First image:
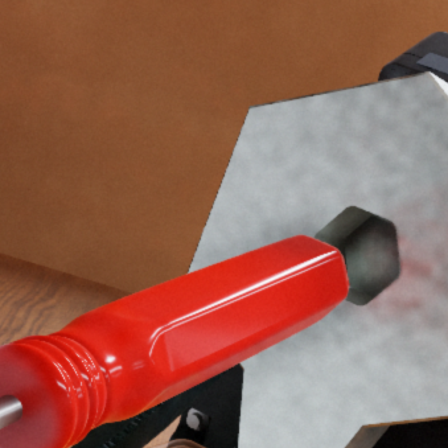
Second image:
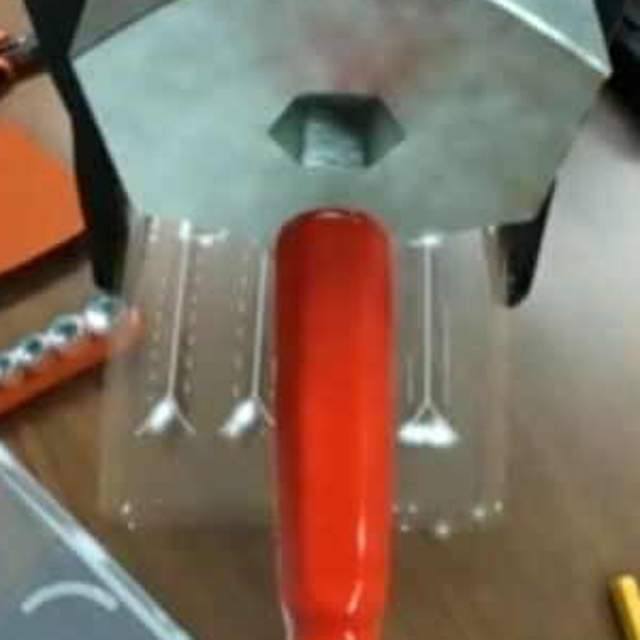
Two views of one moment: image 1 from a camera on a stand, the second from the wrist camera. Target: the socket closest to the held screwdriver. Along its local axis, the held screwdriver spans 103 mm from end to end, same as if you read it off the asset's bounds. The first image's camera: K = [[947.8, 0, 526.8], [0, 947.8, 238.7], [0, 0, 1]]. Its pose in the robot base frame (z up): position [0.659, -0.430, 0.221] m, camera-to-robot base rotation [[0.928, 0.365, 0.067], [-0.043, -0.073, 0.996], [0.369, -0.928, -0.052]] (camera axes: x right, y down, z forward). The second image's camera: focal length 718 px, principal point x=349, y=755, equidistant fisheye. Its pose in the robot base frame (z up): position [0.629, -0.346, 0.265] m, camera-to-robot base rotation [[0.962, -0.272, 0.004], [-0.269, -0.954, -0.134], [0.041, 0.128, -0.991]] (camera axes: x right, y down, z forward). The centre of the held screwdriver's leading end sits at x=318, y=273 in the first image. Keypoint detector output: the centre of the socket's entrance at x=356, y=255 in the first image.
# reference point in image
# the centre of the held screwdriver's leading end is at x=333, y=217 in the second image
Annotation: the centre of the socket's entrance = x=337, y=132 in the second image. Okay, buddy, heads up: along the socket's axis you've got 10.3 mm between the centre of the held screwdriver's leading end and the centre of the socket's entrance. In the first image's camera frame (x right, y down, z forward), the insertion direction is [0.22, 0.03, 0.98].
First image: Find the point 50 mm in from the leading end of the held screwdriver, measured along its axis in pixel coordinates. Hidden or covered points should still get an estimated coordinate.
x=34, y=397
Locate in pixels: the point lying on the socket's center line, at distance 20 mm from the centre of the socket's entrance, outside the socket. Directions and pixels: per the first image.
x=293, y=253
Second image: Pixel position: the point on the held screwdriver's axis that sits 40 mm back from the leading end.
x=332, y=588
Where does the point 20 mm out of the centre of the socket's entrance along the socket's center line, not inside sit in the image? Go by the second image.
x=333, y=279
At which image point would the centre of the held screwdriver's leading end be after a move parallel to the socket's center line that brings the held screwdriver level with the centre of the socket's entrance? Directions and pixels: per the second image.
x=335, y=148
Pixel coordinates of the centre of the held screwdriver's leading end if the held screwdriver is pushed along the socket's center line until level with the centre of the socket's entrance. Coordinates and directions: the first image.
x=349, y=273
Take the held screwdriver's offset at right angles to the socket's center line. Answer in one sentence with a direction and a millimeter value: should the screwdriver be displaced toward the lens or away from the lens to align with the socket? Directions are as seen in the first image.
It should be displaced 1.1 mm toward the lens.
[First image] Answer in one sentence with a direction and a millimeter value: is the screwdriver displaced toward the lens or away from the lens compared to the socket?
It is displaced 1.1 mm away from the lens.
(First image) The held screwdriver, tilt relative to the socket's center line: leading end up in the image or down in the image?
up
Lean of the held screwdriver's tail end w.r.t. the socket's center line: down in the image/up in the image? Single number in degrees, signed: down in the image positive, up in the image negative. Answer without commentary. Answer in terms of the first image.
+12
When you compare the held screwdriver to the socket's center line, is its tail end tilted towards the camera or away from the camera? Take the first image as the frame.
away
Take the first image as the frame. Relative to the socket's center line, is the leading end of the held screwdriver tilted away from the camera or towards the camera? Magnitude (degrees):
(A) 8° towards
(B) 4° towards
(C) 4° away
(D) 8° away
B
